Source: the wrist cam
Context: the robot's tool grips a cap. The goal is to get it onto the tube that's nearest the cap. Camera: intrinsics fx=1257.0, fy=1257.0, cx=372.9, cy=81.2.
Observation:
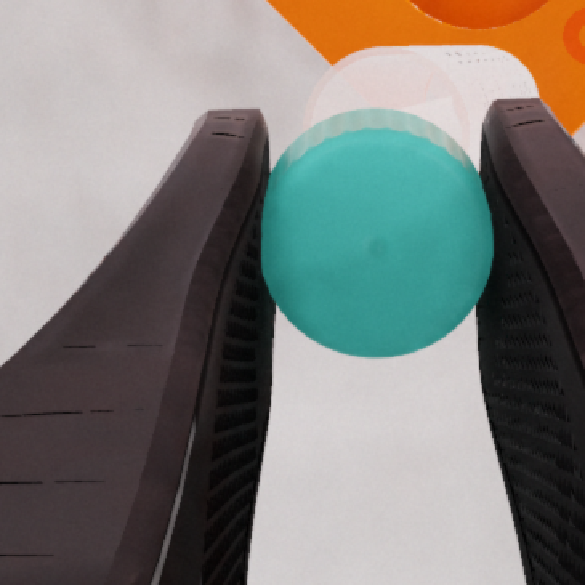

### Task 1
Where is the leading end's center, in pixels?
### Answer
[374, 219]
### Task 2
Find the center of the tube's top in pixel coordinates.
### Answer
[384, 132]
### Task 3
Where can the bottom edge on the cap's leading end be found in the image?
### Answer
[374, 330]
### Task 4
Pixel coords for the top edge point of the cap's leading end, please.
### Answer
[374, 106]
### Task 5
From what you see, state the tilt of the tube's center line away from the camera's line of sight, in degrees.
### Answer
14
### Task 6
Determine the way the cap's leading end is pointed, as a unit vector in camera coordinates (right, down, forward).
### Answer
[-0.02, -0.11, 0.99]
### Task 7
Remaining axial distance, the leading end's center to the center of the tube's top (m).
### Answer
Unclear from nearly end-on: about 0.0010 to 0.0150 m. A side view would settle it.
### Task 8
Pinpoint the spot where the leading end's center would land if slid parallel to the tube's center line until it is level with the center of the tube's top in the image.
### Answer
[388, 210]
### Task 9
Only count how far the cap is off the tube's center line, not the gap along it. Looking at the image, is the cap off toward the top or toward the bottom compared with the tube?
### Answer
It's off toward the bottom of the image.
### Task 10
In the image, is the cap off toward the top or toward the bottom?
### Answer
Bottom
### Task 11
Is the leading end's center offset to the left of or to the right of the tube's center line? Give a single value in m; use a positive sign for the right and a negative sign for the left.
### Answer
+0.0004
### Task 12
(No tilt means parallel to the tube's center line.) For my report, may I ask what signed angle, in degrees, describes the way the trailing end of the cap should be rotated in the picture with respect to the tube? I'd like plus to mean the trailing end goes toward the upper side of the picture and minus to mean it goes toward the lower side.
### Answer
+4°
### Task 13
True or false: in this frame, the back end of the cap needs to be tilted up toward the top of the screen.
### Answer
True
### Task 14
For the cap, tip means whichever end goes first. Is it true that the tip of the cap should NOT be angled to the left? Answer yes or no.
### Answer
yes
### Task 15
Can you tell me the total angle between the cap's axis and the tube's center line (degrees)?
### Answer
15
